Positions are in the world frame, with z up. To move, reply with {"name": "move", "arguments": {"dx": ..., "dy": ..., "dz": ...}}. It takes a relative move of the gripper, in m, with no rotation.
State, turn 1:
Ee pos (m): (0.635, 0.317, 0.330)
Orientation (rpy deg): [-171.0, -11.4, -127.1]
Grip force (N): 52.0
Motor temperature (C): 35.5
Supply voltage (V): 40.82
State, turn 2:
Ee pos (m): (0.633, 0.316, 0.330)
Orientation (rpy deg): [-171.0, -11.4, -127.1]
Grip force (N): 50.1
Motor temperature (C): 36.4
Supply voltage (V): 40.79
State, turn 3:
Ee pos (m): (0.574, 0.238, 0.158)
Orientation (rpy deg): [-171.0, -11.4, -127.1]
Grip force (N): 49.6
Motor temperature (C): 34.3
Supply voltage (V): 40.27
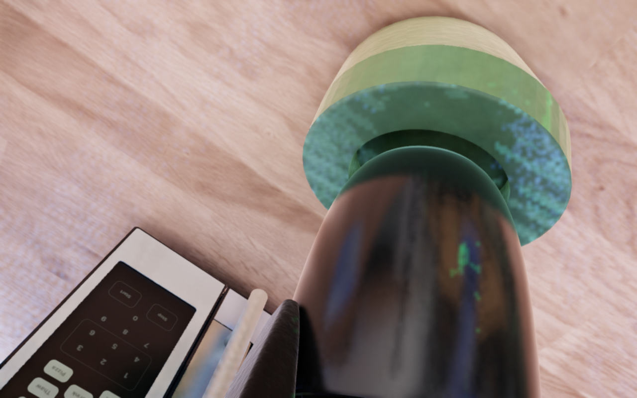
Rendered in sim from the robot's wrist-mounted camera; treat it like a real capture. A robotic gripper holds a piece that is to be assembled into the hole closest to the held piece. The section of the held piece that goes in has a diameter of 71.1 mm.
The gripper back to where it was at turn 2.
{"name": "move", "arguments": {"dx": 0.059, "dy": 0.078, "dz": 0.172}}

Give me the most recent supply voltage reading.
40.27 V
